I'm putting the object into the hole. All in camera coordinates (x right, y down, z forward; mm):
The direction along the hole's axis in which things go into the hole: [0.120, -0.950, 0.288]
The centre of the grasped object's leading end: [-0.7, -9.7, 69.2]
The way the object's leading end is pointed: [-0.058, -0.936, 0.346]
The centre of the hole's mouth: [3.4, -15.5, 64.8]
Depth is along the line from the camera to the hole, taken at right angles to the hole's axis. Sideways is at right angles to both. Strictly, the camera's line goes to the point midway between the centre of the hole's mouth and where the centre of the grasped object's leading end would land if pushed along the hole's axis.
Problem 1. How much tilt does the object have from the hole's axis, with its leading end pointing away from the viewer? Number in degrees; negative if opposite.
4

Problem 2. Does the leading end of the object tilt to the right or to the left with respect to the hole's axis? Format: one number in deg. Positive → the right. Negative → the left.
-10

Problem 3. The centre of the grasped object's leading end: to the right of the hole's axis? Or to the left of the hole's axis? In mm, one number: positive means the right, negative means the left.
-3.3

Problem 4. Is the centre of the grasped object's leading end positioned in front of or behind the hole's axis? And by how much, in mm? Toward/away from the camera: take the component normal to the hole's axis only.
behind, 6.1 mm
